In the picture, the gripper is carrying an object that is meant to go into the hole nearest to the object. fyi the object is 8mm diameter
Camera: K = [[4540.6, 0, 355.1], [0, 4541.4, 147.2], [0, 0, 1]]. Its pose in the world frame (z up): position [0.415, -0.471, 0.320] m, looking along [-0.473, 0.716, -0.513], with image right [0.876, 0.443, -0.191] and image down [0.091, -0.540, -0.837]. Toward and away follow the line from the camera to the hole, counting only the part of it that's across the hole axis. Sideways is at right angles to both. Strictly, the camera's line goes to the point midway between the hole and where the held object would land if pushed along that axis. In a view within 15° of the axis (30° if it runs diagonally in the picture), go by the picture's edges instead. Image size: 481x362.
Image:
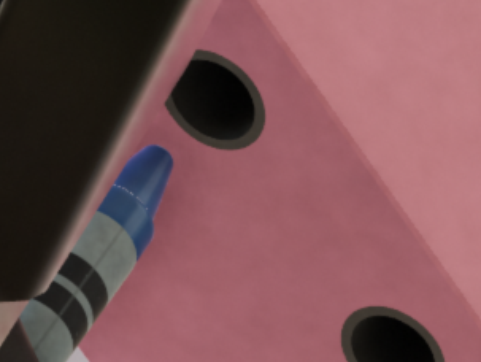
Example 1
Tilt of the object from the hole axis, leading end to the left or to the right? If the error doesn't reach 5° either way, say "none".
none
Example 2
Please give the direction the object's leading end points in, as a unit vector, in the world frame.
[0.00, 1.00, 0.09]
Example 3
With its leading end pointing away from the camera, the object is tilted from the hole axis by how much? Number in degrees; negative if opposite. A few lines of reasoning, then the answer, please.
If it were straight, the object would be seen about 46° from end-on
It's seen about 50° from end-on
Its back end leans 50 - 46 = 4° further from the camera, so its leading end points nearer to the camera
Answer: -4
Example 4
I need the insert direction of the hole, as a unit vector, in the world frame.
[0.00, 1.00, 0.00]
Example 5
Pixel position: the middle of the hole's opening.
[212, 100]
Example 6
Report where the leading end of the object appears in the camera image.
[162, 152]
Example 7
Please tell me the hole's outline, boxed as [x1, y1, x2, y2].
[170, 59, 254, 140]
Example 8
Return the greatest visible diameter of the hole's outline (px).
95 px
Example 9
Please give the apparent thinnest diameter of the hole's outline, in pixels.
67 px
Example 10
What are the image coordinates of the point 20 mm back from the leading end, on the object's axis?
[60, 291]
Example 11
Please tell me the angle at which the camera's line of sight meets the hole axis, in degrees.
45°
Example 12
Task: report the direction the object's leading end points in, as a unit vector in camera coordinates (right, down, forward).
[0.42, -0.62, 0.67]
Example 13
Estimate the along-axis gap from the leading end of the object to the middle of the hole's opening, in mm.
9.4 mm
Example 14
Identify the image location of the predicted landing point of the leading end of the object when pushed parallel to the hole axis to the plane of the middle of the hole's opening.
[210, 98]
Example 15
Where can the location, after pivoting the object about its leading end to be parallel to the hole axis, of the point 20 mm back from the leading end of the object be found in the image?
[55, 275]
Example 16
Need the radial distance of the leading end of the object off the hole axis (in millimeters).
0.3 mm
